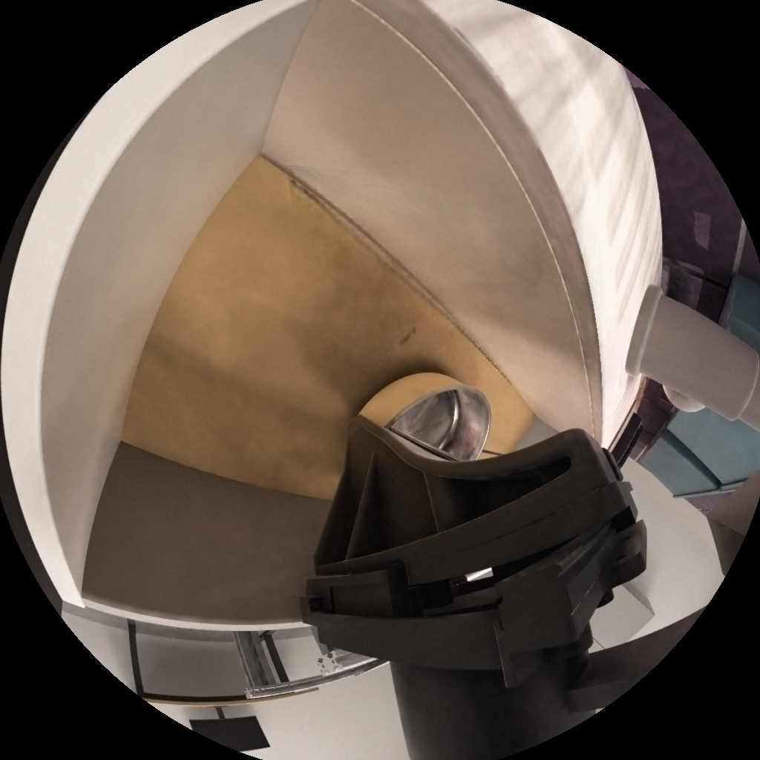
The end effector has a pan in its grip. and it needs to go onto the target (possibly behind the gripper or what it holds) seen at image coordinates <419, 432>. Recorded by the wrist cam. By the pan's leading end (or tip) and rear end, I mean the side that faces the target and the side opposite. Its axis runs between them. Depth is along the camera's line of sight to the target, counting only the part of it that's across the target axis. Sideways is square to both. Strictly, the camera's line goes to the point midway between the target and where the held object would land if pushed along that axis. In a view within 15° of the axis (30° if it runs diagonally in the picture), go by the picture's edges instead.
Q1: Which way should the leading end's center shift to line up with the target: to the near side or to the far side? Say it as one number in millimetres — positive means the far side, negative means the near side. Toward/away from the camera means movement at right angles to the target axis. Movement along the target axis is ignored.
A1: 14
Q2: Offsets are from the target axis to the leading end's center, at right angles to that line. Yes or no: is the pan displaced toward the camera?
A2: Yes
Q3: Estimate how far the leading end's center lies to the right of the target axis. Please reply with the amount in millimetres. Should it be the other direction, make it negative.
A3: -7
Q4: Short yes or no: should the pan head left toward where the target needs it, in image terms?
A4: No
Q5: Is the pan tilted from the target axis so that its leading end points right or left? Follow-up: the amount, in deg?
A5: Left, 1°
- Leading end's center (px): [405, 432]
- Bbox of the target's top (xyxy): [119, 153, 538, 511]
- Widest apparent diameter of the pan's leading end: 127 px
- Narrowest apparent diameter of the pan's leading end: 84 px
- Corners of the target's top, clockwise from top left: [257, 153], [538, 415], [463, 511], [119, 442]
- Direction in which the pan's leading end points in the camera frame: [-0.47, -0.40, 0.79]
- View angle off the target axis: 52°
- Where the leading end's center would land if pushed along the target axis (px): [403, 430]
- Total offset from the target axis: 15 mm
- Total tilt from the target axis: 2°
